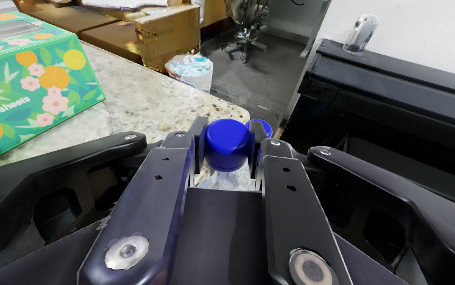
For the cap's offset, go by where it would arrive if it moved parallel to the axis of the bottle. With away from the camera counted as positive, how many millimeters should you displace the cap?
-2.6 mm
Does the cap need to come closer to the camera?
Yes.
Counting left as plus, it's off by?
2.2 mm
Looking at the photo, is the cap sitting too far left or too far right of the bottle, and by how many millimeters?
Too far left, 2.2 mm
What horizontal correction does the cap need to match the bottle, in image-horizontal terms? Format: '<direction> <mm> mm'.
right 2.2 mm
